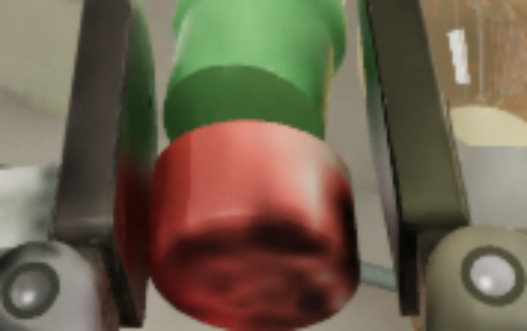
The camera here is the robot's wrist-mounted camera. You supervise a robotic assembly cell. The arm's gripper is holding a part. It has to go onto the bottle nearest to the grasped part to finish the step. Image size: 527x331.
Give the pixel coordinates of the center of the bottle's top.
(241, 128)

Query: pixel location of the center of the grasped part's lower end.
(251, 182)

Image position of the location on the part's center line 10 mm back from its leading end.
(250, 258)

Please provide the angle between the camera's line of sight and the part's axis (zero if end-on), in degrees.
55.6°

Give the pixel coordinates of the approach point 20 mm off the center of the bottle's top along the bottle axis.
(221, 253)

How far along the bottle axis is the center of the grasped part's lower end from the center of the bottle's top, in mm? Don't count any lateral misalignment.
8.6 mm

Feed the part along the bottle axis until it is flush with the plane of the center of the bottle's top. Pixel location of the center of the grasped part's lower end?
(258, 132)

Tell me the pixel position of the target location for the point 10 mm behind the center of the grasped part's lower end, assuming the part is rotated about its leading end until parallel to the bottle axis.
(241, 248)

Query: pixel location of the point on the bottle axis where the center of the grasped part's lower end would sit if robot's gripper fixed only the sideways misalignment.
(233, 177)

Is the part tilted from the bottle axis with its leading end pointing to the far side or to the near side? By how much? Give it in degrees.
Near side, 8.5°

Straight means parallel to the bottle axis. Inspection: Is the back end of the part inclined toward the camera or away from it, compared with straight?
The back end is inclined 8.5° away from the camera.

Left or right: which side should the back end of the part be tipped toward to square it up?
Left

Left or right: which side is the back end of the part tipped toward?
Right
